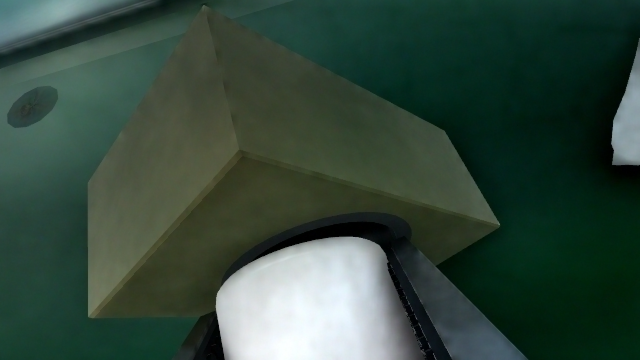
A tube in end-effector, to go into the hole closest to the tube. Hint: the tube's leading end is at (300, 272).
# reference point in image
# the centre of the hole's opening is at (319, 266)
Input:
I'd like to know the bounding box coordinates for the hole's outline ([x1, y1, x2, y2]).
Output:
[237, 221, 397, 301]

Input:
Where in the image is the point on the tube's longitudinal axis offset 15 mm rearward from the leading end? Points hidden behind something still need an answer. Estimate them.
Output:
(316, 329)

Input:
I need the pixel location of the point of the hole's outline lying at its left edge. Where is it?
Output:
(239, 291)

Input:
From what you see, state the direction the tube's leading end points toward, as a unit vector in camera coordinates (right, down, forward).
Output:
[-0.28, -0.83, 0.49]

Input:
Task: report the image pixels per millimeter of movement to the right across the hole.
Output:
3.5

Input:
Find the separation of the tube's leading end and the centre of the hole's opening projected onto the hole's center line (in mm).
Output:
3.7 mm

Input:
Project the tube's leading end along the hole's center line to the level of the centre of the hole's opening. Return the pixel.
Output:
(296, 260)

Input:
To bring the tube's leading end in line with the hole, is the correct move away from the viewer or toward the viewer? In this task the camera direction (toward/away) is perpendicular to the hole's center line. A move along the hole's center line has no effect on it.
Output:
Away

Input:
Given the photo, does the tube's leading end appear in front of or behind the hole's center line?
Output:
In front

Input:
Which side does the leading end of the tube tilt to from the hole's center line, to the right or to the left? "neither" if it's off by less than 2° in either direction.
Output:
neither

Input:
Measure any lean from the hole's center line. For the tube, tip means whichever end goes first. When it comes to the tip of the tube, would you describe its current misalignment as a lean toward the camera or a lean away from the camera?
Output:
Toward

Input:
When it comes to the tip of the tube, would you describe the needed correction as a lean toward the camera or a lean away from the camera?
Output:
Away
